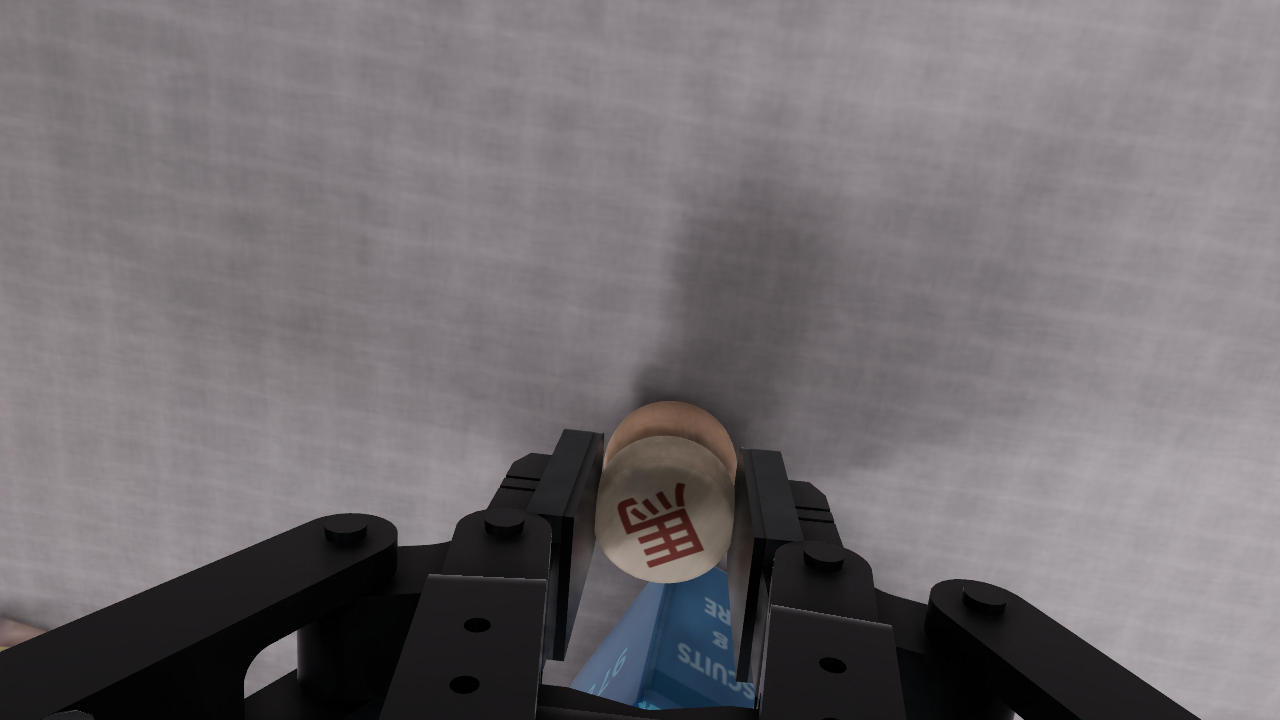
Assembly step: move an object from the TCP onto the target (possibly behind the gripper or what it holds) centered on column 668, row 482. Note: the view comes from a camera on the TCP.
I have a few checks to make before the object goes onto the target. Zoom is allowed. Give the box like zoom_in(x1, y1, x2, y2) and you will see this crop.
zoom_in(580, 350, 820, 590)
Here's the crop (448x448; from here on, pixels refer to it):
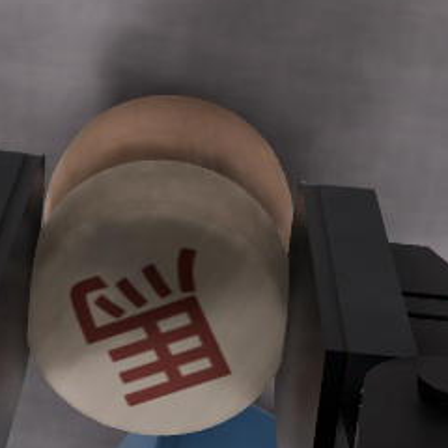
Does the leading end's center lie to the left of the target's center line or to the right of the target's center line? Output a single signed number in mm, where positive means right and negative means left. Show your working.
Leading end at (161, 269), target at (165, 247)
Gap along the axis ≈ 5.0 mm
Pushed straight on, it lands at (164, 243)
Its miss has a component of 1.8 px left
Scale that way ≈ 10.09 px/mm
Offset = 1.8 / 10.09 = 0.2 mm
Answer: -0.2
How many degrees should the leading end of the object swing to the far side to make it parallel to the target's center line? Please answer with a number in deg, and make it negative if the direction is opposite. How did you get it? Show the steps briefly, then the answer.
If it were straight, the object would be seen about 32° from end-on
It's seen about 30° from end-on
Its tail end leans 32 - 30 = 2° to the near side, so its leading end points to the far side
Answer: -2
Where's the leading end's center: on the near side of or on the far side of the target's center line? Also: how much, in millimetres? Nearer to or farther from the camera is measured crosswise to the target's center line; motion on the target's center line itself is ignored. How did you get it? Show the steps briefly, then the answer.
Leading end at (161, 269), target at (165, 247)
Gap along the axis ≈ 5.0 mm
Pushed straight on, it lands at (164, 243)
Its miss has a component of 4.5 px to the near side
Scale that way ≈ 8.72 px/mm
Offset = 4.5 / 8.72 = 0.5 mm
Answer: near side, 0.5 mm
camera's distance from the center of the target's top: 17.1 cm
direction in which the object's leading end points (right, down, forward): [0.08, -0.36, 0.93]
